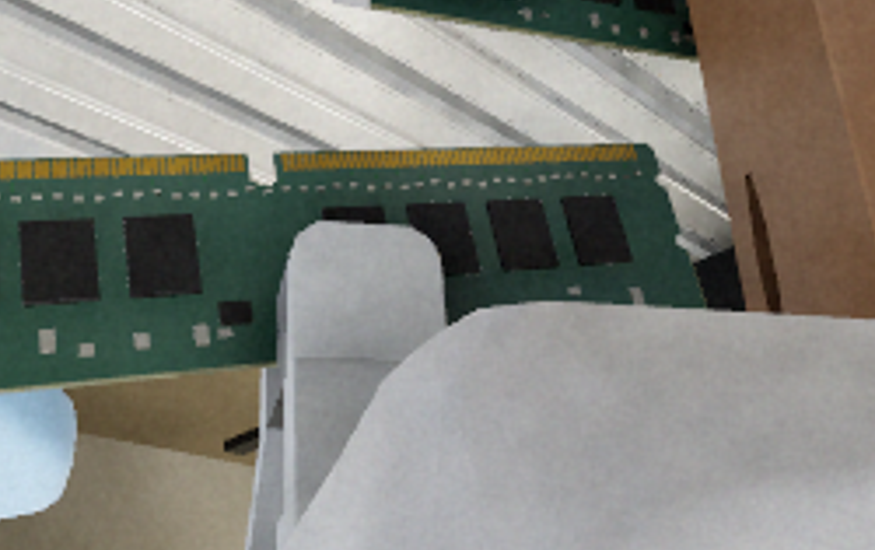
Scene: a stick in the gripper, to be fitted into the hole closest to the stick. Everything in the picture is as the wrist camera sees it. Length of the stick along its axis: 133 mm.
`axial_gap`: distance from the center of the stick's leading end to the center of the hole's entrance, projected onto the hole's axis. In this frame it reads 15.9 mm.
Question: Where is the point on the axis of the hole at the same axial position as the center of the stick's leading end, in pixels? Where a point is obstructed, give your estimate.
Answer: (674, 250)

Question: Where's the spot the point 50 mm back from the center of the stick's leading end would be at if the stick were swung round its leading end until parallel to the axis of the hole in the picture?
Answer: (353, 195)

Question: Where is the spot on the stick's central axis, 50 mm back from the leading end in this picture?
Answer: (358, 249)

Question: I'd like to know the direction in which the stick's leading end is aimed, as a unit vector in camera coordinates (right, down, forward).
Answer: [0.93, -0.07, 0.36]

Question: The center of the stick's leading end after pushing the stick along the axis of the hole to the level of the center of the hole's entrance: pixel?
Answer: (769, 239)

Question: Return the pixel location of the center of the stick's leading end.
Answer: (678, 229)

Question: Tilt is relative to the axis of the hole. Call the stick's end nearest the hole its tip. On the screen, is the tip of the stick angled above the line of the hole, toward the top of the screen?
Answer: Yes

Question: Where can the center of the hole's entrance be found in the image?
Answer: (765, 259)

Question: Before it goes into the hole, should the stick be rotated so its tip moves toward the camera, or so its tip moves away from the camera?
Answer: It should be rotated so its tip moves toward the camera.

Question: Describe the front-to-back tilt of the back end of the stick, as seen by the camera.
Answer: Leaning toward the camera

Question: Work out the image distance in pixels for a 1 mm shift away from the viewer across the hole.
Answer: 3.6
